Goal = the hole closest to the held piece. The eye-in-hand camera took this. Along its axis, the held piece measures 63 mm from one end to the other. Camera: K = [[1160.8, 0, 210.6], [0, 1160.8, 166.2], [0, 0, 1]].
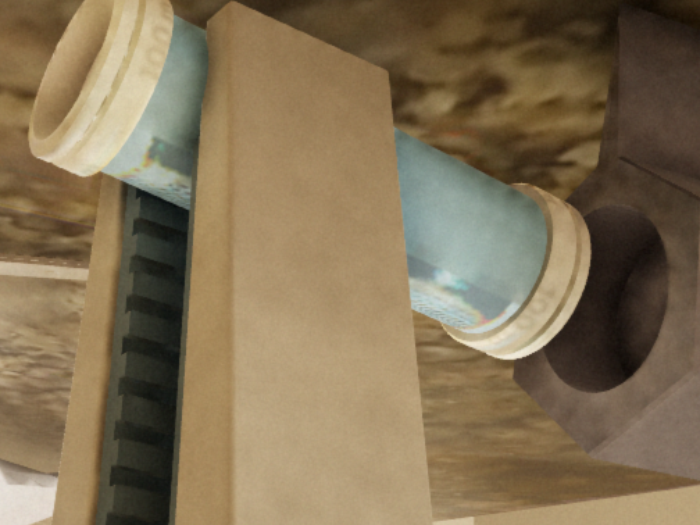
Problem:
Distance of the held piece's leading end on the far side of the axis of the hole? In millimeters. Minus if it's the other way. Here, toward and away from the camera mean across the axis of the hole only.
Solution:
7.1
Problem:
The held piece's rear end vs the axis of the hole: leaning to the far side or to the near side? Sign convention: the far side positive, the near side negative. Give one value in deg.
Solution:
-4.0
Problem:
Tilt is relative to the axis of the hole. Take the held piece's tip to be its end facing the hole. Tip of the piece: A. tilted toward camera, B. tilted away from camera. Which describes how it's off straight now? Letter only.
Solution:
B
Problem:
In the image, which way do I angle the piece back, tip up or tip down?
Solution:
Tip up
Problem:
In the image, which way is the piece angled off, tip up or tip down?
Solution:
Tip down
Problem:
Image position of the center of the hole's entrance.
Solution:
(598, 298)
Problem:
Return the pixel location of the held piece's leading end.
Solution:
(527, 280)
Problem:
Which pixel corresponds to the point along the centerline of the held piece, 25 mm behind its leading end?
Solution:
(359, 199)
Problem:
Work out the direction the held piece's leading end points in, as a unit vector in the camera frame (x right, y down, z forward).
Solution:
[0.84, 0.39, 0.37]
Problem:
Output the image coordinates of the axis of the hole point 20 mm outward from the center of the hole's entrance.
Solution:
(448, 259)
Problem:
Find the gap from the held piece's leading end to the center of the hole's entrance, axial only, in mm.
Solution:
4.9 mm
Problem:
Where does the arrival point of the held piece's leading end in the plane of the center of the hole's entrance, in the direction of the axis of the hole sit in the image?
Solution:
(561, 288)
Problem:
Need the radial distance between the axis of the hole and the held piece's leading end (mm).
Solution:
7.1 mm
